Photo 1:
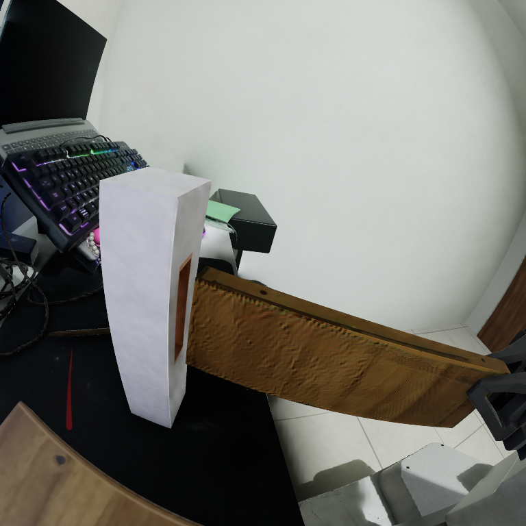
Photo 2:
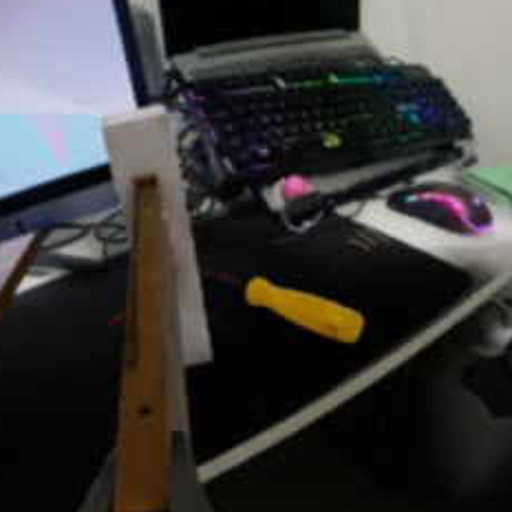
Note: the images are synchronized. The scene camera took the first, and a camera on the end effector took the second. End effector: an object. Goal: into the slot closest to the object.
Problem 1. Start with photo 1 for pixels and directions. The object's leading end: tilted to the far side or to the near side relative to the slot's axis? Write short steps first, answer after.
If it were straight, the object would be seen about 79° from end-on
It's seen about 76° from end-on
Its back end leans 79 - 76 = 3° to the near side, so its leading end points to the far side
Answer: far side

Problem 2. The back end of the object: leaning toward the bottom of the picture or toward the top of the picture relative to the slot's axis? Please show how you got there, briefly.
Leading end at (193, 320)
50 mm back along its center line: (280, 351)
If it were straight, that would be at (281, 345)
The difference has a component of 6.2 px toward the bottom of the picture
At about 1.82 px/mm, that's 6.2 / 1.82 = 3.4 mm
Its back end leans asin(3.4 / 50) = 4° that way, so its leading end points toward the top of the picture
Answer: down

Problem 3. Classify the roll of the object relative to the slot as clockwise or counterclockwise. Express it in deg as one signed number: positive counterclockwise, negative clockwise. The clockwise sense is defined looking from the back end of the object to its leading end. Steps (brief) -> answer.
Across its leading end, its midline runs from (188, 327) to (198, 313)
Matched to the slot, that would run from (188, 327) to (198, 313)
So it's rolled about 0°
Answer: 0

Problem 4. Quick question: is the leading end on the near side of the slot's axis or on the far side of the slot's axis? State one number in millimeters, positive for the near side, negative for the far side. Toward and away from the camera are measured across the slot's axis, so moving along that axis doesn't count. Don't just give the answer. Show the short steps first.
Photo 1: leading end at (193, 320), slot at (181, 316)
Photo 2: leading end at (156, 233), slot at (155, 228)
Let g be the gap along the axis, d the offset away from photo 1's camera, and s the offset downward in photo 1
s ≈ 0.0 mm
In photo 1 it looks 7.3 mm out along the axis: 0.97 g + 0.24 d = 7.3
In photo 2 it looks 0.1 mm across the axis (right is positive): 0.7 d - 0.71 s = 0.1
Solving: g = 7.5 mm, d = 0.1 mm
Answer: -0.1
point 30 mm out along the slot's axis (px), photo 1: (232, 332)
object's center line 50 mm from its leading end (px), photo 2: (158, 274)
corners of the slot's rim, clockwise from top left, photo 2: (132, 182), (156, 176), (176, 271), (154, 275)
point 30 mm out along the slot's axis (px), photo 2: (160, 249)
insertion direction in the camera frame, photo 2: [-0.07, -0.51, 0.85]
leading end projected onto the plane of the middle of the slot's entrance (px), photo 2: (155, 228)
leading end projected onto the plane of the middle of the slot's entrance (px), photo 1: (181, 316)
